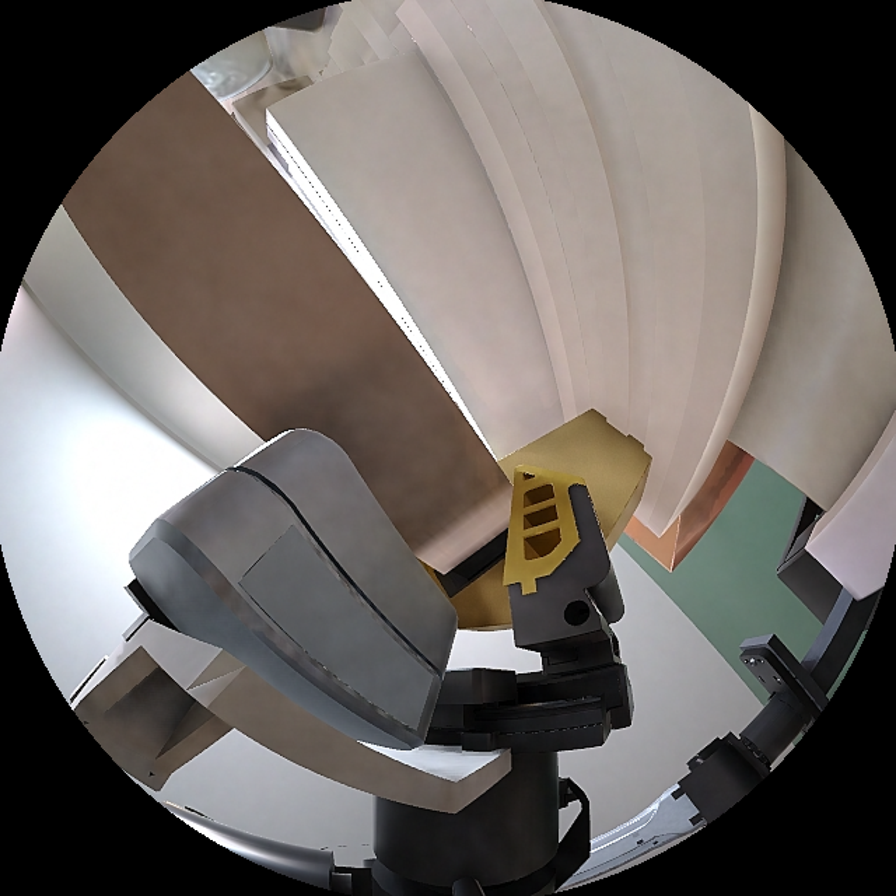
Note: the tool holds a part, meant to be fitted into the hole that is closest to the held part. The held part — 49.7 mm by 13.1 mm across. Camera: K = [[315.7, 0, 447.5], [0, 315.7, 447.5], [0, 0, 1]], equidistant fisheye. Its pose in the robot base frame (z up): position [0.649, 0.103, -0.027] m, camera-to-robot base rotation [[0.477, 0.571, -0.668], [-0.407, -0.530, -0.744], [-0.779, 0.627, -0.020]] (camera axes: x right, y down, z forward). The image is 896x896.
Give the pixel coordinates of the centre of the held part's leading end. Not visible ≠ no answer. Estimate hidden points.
[480, 534]

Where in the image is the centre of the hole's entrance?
[492, 545]

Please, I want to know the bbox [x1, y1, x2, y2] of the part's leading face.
[434, 493, 530, 575]

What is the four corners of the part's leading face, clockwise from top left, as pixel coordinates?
[434, 555], [515, 493], [530, 510], [444, 575]

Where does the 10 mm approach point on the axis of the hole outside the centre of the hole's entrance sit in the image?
[485, 539]

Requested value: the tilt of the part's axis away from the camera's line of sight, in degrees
37°

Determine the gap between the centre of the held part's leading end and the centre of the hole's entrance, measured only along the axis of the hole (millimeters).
3.9 mm

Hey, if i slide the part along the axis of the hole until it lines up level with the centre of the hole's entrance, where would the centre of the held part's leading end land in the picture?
[483, 537]

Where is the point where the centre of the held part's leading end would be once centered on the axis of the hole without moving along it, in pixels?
[489, 543]

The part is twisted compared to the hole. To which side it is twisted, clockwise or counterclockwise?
Clockwise

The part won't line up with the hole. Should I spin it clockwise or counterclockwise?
Spin it 2° counterclockwise.

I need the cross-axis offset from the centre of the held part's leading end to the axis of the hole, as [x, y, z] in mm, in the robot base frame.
[6.5, 0.0, -1.0]

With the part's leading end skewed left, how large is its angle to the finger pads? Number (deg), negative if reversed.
1

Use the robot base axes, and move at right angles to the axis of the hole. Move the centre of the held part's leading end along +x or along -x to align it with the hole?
+x

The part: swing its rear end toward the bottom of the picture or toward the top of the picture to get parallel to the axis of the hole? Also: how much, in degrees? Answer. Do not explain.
down, 9°

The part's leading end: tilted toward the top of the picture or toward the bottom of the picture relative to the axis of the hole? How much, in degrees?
down, 9°

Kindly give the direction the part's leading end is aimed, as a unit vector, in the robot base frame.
[0.19, -0.98, -0.02]

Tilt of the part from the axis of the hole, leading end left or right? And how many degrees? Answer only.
right, 7°

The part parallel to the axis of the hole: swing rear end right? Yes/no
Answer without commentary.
yes

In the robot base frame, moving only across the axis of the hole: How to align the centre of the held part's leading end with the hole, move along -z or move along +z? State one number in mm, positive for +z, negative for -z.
-1.0

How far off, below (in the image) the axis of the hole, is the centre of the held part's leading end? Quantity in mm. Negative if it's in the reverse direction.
-5.0

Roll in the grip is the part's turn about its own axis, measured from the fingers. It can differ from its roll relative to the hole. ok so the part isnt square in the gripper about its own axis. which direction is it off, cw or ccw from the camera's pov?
ccw

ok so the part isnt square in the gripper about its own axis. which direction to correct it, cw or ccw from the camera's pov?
cw

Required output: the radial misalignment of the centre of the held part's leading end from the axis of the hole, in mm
6.6 mm

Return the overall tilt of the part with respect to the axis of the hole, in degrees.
11°
